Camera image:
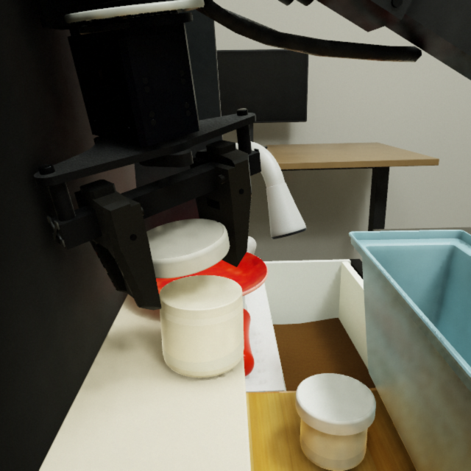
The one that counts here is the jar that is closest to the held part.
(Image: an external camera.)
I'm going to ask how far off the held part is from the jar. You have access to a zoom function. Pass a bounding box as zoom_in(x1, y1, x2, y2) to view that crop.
zoom_in(50, 160, 290, 400)
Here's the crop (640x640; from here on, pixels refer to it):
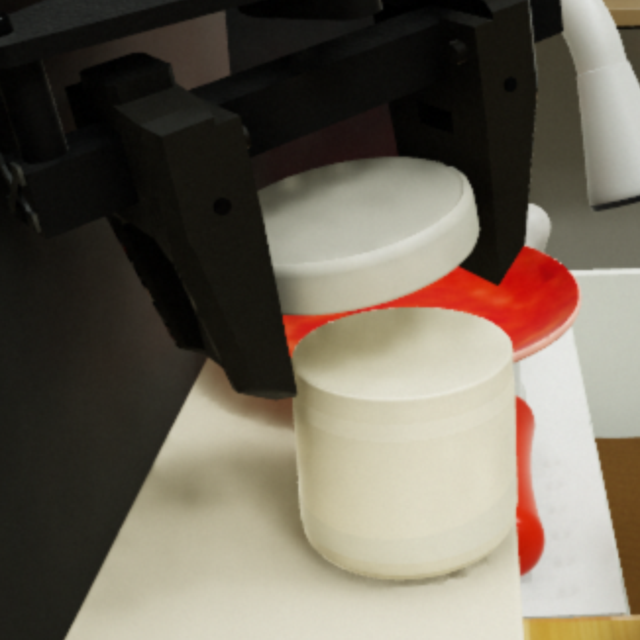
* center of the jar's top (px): (402, 348)
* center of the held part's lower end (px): (352, 251)
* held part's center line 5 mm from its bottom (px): (346, 225)
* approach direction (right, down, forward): [0.02, 0.95, 0.30]
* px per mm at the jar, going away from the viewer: 2.3
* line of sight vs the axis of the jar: 66°
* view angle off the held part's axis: 66°
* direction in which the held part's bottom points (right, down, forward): [0.16, 0.90, 0.40]
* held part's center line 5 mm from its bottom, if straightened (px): (351, 223)
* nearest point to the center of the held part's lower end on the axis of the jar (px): (398, 252)
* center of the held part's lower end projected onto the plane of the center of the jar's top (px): (358, 346)
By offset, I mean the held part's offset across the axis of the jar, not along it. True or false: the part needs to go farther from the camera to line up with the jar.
False
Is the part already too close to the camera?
No
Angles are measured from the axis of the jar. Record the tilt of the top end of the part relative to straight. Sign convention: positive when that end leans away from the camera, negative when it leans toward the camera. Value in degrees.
-6°
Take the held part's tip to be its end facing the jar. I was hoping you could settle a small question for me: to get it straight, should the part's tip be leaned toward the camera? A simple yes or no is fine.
Yes
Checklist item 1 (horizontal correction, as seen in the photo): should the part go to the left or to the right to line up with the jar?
Right
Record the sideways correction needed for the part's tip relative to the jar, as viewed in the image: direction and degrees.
Left, 9°
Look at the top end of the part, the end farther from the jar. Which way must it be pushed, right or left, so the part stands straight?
Right
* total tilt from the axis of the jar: 10°
